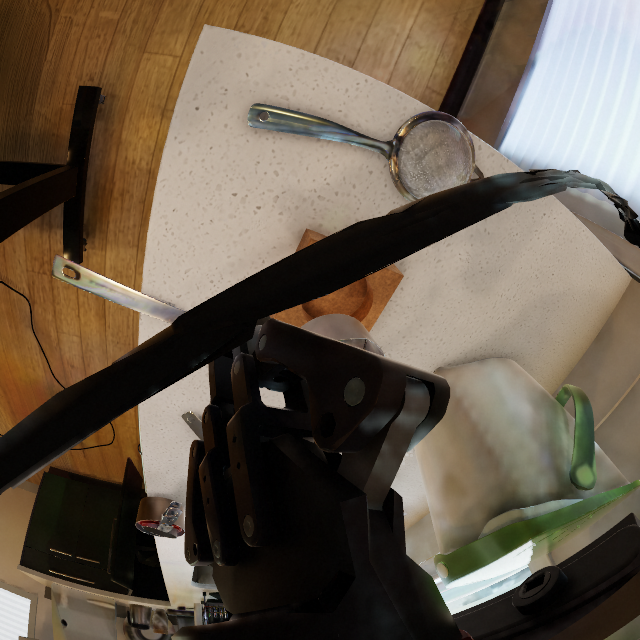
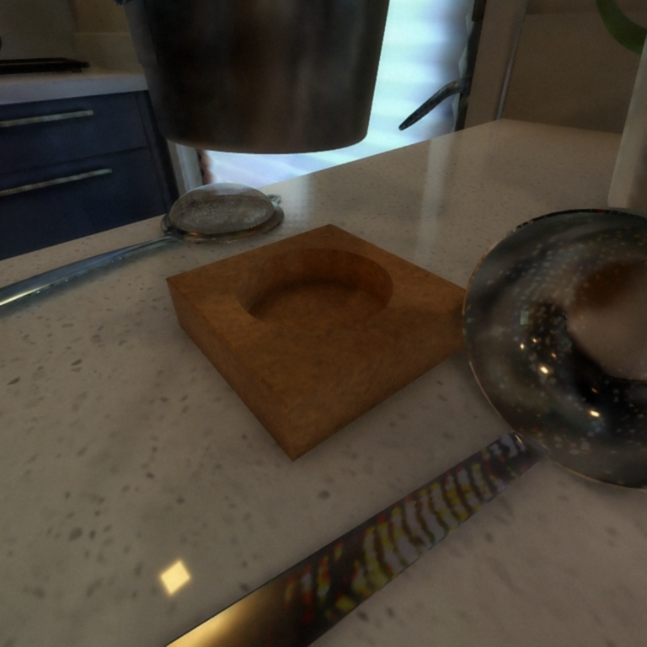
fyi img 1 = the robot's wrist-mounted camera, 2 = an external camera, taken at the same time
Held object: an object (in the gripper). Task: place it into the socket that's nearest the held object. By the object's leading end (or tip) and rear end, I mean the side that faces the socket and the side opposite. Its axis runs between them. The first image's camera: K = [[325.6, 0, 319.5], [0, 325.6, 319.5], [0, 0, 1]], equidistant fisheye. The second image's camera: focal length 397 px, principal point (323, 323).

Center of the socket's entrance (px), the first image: (337, 302)
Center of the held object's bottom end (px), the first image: (328, 346)
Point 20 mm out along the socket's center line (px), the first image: (344, 317)
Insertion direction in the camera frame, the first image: [-0.18, -0.56, 0.81]
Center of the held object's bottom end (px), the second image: (266, 133)
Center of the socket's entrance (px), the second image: (314, 283)
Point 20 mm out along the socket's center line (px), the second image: (313, 232)
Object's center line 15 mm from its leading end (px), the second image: (263, 63)
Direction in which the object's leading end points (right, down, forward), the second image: [-0.03, 0.82, 0.57]
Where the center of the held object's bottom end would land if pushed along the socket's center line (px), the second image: (282, 307)
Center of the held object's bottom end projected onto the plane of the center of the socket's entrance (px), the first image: (314, 302)
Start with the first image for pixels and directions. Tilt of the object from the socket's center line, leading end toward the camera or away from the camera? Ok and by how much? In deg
2 deg toward
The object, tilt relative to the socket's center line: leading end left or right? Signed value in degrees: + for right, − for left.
-2
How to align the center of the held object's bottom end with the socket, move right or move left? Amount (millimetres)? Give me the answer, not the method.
17 mm right
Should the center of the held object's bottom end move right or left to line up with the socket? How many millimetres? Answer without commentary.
17 mm right
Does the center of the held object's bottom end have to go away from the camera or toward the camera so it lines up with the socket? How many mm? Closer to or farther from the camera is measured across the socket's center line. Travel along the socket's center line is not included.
8 mm away
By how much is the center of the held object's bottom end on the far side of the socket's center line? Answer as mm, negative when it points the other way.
-8
